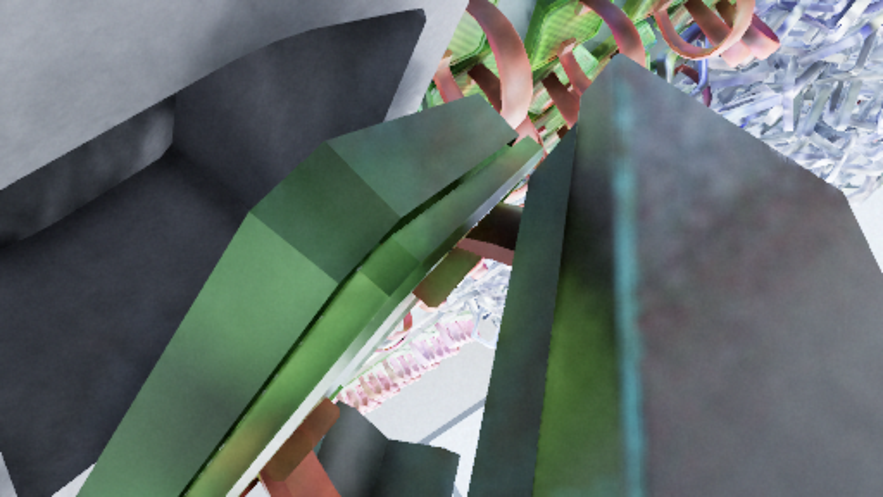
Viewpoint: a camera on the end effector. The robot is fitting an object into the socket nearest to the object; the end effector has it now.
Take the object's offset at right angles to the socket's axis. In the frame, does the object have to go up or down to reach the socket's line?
It has to go down in the frame.
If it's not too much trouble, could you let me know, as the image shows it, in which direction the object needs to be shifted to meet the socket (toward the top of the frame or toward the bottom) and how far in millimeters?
Toward the bottom of the frame, 3 mm
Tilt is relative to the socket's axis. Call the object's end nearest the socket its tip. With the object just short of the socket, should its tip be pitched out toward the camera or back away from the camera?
Back away from the camera
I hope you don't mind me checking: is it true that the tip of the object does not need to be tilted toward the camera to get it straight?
Yes
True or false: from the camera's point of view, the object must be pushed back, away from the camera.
False
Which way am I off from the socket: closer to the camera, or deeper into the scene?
Deeper into the scene.
